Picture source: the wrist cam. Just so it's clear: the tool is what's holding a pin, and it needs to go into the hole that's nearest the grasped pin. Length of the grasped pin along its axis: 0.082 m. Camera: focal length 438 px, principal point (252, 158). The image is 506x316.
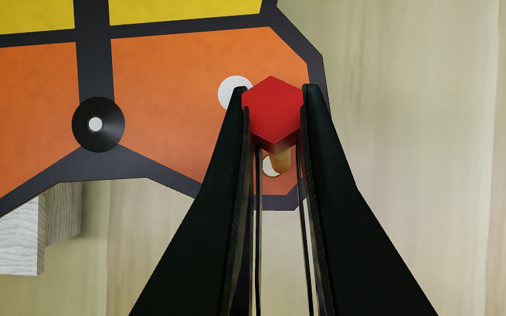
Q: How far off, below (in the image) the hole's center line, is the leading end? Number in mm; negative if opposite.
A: -0.5
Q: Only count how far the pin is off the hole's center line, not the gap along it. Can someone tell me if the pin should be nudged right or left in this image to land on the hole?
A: It should be nudged left.
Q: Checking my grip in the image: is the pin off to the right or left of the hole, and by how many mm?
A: Right, 3.7 mm
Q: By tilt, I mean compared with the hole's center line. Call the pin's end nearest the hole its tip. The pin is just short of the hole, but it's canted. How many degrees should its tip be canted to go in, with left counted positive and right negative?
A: +2°
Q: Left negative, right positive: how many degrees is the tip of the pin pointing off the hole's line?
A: 2°
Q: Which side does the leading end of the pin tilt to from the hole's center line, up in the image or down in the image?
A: Down
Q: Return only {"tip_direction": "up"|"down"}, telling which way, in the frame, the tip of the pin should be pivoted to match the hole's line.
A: {"tip_direction": "up"}
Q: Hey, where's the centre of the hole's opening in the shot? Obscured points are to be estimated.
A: (272, 165)
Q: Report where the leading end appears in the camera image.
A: (281, 164)
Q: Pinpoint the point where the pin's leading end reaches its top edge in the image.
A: (281, 155)
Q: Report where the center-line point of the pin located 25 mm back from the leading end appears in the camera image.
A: (279, 153)
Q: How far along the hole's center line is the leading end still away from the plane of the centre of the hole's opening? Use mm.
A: Hard to tell when looking along the axis: about 0 to 9 mm. A side view would help.
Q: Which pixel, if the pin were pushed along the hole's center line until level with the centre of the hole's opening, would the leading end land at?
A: (281, 164)
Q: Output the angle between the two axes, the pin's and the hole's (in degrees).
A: 11
